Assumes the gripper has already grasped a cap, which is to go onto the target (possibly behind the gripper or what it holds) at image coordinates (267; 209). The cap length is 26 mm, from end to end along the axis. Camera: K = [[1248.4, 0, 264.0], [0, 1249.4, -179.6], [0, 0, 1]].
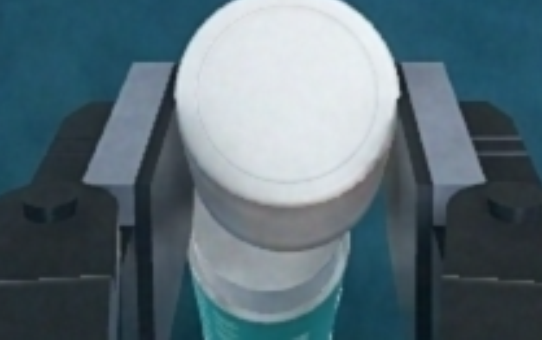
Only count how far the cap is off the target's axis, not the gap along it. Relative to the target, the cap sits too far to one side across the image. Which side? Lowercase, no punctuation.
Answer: right
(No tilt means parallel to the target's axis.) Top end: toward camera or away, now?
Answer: toward
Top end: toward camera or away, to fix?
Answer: away
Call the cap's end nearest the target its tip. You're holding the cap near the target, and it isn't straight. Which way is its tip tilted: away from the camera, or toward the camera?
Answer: away
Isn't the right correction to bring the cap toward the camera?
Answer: Yes
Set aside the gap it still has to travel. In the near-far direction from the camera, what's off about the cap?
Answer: It's too far from the camera.
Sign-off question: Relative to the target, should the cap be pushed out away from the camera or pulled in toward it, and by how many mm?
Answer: In toward the camera, 2.4 mm
